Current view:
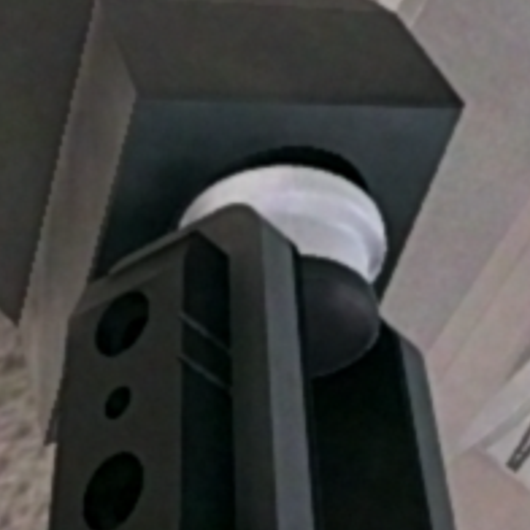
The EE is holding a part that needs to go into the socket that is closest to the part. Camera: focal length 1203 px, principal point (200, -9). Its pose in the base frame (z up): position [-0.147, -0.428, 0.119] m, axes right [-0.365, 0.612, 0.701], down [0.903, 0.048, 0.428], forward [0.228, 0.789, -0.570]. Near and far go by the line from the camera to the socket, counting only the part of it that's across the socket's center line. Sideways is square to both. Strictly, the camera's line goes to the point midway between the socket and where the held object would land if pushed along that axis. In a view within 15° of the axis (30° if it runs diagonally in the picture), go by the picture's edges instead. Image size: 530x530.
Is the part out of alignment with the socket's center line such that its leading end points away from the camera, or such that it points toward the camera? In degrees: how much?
toward, 1°
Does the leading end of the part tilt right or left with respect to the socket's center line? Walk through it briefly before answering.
Leading end at (279, 230)
10 mm back along its center line: (285, 305)
If it were straight, that would be at (310, 295)
The difference has a component of 26.9 px left
At about 9.4 px/mm, that's 26.9 / 9.4 = 2.9 mm
Its rear end leans asin(2.9 / 10) = 17° that way, so its leading end points right
Answer: right
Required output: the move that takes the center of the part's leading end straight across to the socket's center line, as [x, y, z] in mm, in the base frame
[3.7, 2.4, 0.4]
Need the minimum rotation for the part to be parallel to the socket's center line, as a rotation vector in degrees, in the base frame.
[-11, -12, -4]
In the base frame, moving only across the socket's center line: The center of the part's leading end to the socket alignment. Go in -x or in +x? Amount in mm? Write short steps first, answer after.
Move right ≈ -1.2 mm, along [-0.71, 0.55, 0.43]
Move away from the camera ≈ 4.2 mm, along [0.68, 0.71, 0.21]
x: -1.2 × -0.71 + 4.2 × 0.68 = 3.7 mm
Answer: +x, 3.7 mm
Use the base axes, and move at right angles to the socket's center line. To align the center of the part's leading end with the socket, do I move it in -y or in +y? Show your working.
Move right ≈ -1.2 mm, along [-0.71, 0.55, 0.43]
Move away from the camera ≈ 4.2 mm, along [0.68, 0.71, 0.21]
y: -1.2 × 0.55 + 4.2 × 0.71 = 2.3 mm
Answer: +y
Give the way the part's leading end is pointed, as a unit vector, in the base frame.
[-0.40, 0.57, -0.72]
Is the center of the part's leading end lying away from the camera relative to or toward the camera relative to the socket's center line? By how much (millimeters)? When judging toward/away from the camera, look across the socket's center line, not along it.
toward, 4.2 mm
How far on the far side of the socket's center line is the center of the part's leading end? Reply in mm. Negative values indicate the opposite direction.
-4.2
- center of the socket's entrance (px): (269, 232)
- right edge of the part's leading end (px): (378, 207)
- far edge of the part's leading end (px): (307, 289)
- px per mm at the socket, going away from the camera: 5.8
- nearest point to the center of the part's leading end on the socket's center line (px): (281, 257)
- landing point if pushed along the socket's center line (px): (267, 205)
